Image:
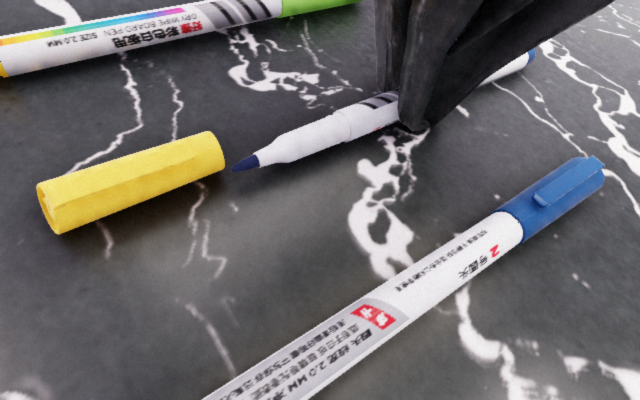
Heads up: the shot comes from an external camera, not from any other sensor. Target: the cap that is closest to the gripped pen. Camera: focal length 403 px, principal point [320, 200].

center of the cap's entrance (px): [215, 150]
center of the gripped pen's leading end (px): [231, 170]
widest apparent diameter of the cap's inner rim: 36 px
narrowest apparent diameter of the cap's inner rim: 10 px
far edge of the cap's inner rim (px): [211, 152]
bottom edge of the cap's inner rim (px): [222, 166]
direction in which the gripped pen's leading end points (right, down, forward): [-0.80, 0.39, -0.46]
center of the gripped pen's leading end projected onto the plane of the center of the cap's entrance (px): [229, 170]
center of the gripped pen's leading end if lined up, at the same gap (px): [217, 149]
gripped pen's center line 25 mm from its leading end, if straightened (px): [309, 140]
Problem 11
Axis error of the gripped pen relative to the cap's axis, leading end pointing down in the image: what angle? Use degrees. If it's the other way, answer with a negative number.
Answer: 0
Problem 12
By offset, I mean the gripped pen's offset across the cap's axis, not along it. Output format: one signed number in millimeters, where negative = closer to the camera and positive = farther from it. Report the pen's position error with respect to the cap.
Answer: -5
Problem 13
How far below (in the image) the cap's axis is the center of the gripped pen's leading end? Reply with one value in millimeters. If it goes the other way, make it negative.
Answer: 6
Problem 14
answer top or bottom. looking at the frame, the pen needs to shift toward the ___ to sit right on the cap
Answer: top
